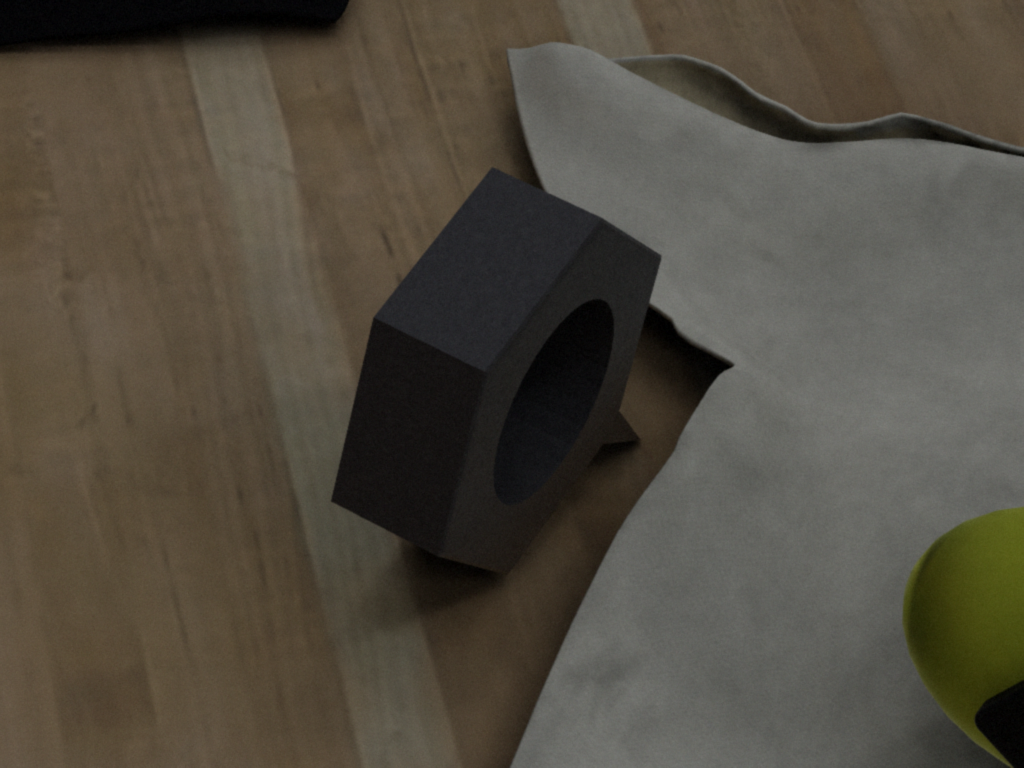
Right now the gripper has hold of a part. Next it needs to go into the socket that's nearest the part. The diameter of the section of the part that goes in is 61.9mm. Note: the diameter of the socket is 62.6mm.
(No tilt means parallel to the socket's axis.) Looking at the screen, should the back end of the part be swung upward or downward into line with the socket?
downward
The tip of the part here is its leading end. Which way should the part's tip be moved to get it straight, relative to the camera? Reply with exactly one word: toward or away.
toward
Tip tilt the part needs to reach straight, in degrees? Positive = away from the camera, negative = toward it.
-3°
